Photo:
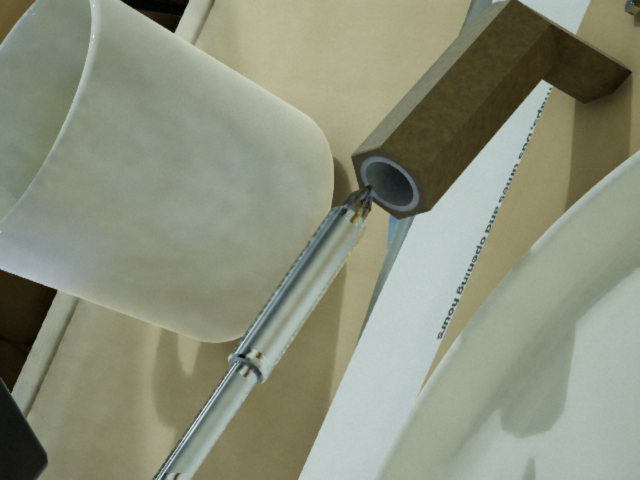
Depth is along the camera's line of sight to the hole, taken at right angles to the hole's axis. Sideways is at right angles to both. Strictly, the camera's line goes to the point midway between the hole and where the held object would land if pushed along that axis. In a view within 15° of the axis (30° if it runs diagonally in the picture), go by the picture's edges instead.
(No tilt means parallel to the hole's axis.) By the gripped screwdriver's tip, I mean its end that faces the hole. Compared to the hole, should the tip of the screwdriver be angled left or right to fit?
Right.
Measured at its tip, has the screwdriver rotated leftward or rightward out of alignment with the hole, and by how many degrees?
Leftward, 6°
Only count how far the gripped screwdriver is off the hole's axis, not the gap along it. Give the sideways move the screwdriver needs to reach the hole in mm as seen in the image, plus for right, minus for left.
+3 mm
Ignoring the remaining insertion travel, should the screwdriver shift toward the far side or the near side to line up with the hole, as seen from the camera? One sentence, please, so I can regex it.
It should shift toward the far side.
